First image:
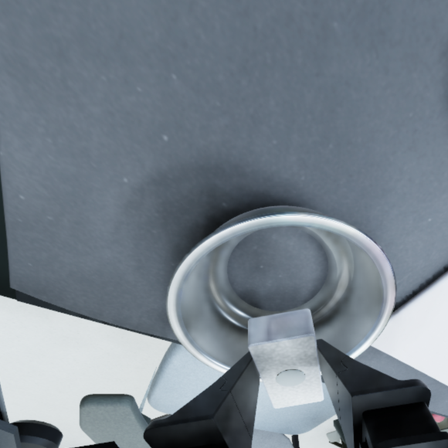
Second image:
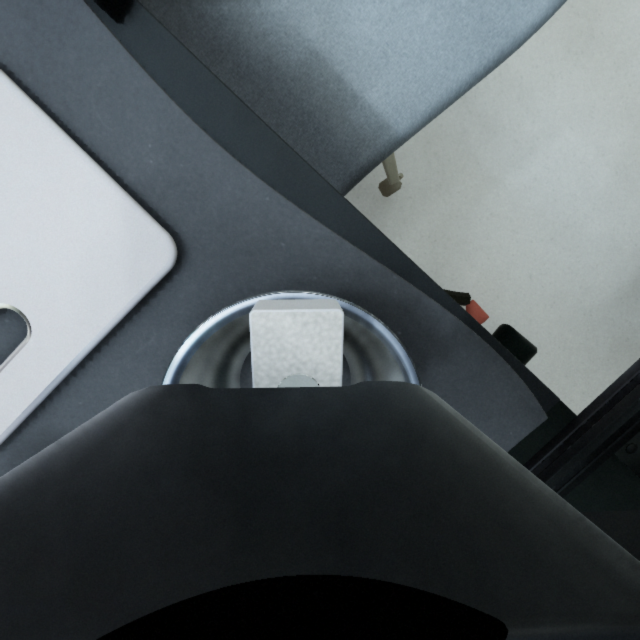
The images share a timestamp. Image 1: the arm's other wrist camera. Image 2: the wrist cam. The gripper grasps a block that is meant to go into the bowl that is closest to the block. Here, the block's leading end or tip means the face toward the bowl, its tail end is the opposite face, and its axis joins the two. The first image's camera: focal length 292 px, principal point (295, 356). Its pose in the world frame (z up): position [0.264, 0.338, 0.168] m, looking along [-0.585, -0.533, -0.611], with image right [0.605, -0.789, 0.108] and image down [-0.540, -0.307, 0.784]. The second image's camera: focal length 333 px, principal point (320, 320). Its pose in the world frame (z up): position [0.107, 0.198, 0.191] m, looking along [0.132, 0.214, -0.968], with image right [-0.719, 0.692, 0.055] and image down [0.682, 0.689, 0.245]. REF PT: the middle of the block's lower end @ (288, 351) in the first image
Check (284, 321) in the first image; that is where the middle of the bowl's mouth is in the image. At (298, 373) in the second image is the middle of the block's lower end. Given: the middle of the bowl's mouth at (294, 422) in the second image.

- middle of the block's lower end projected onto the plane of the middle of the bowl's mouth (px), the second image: (298, 372)
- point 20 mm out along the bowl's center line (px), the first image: (287, 347)

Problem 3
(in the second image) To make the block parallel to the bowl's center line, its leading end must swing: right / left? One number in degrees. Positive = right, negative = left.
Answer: 0
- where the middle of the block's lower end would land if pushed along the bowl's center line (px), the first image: (288, 349)
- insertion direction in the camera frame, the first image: [-0.11, -0.78, 0.61]
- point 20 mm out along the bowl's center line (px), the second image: (293, 448)
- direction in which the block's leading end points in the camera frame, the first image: [-0.10, -0.78, 0.62]
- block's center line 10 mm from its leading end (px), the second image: (297, 383)

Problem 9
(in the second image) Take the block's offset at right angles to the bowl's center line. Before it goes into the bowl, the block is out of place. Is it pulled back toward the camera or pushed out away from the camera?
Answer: Pulled back

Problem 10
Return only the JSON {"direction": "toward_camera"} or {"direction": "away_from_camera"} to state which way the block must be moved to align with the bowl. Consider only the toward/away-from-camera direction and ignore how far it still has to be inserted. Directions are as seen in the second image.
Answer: {"direction": "away_from_camera"}
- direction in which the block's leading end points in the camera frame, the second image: [-0.06, -0.26, 0.97]
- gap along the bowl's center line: 2 mm
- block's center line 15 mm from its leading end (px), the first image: (290, 370)

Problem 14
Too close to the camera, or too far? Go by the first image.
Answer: Too far.

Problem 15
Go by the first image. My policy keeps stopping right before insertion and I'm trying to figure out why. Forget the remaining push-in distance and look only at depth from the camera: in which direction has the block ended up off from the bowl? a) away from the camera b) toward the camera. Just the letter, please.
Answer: a
